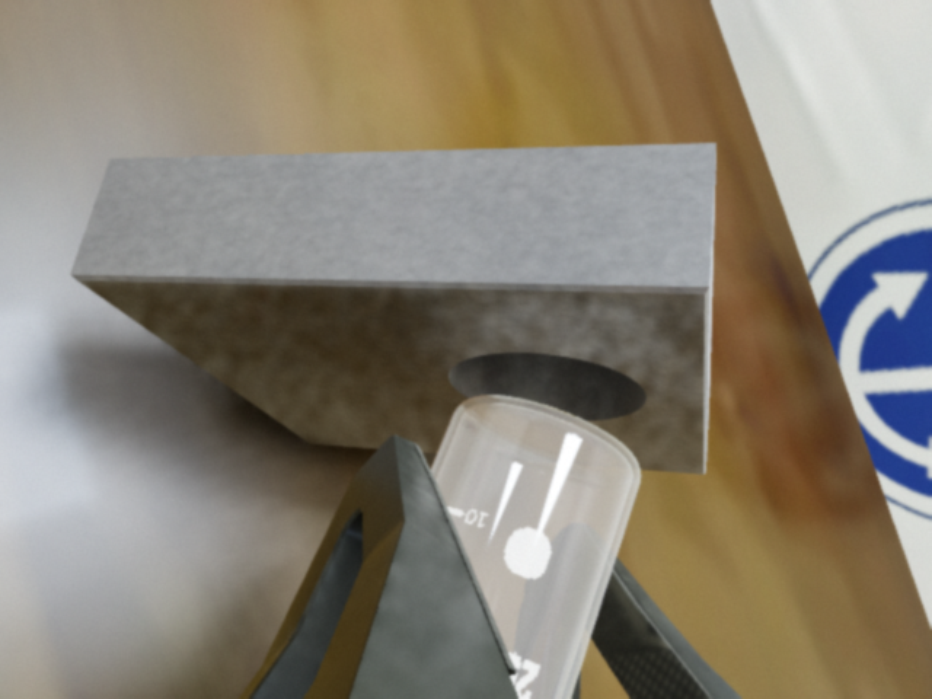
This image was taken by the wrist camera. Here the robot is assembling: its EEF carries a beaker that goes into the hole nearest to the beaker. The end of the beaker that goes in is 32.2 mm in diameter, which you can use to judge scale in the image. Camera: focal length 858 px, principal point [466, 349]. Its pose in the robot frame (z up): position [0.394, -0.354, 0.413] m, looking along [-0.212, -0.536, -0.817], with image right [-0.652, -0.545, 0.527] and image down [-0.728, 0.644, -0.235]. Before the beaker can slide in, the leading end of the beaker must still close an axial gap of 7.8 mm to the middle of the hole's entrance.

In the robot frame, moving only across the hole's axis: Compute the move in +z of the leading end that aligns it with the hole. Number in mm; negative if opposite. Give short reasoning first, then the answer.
Move right ≈ -1.7 mm, along [-0.71, -0.41, 0.58]
Move away from the camera ≈ 2.3 mm, along [-0.50, -0.29, -0.82]
z: -1.7 × 0.58 + 2.3 × -0.82 = -2.9 mm
Answer: -2.9
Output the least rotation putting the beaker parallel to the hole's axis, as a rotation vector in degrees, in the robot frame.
[7, 4, 10]
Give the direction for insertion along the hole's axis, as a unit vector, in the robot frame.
[0.50, -0.86, 0.00]
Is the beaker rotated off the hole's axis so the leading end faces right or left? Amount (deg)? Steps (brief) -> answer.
Leading end at [551, 431]
20 mm back along its center line: [509, 546]
If it were straight, that would be at [537, 553]
The difference has a component of 28.6 px left
At about 6.4 px/mm, that's 28.6 / 6.4 = 4.5 mm
Its rear end leans asin(4.5 / 20) = 13° that way, so its leading end points right
Answer: Right, 13 deg
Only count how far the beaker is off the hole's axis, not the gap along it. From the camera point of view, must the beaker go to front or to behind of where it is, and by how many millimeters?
To behind, 2.3 mm
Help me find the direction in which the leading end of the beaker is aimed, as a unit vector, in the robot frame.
[0.34, -0.93, 0.13]
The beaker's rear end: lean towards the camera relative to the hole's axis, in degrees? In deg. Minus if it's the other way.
0
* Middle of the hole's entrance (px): [546, 390]
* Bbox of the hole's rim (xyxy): [448, 352, 646, 421]
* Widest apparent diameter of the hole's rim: 198 px
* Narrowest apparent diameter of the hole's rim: 65 px
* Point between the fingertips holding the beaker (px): [479, 503]
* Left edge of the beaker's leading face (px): [464, 400]
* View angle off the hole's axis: 71 deg
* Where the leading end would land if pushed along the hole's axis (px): [556, 386]
